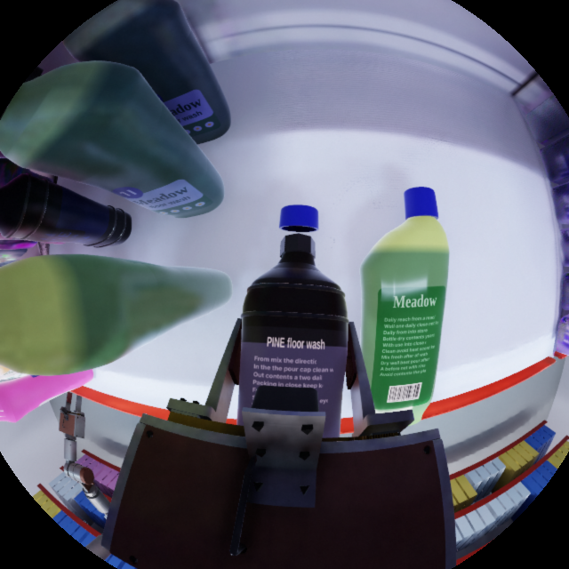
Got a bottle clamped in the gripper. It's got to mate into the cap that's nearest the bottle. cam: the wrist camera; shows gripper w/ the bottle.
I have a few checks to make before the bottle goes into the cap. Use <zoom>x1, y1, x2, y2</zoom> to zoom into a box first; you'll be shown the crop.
<zoom>200, 190, 380, 370</zoom>
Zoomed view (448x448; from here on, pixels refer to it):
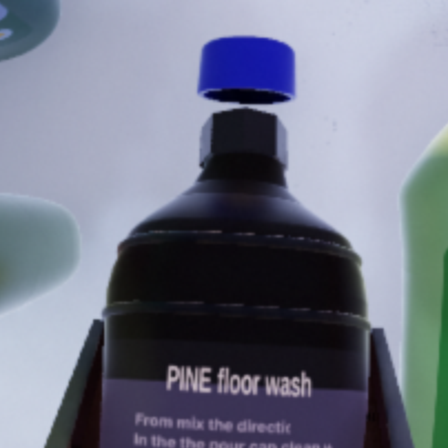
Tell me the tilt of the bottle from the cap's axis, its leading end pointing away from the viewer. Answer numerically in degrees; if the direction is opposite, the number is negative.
22.8
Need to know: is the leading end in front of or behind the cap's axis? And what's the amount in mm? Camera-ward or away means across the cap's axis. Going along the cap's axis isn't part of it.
Unclear from this view: somewhere between 16.0 mm in front and 3.0 mm behind. I'd look again from closer, or from another side.
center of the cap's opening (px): [246, 96]
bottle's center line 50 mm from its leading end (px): [238, 283]
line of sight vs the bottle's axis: 60.7 degrees
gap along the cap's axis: 11.3 mm
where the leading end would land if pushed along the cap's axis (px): [245, 94]
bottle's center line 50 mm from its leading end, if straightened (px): [237, 285]
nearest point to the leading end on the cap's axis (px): [245, 130]
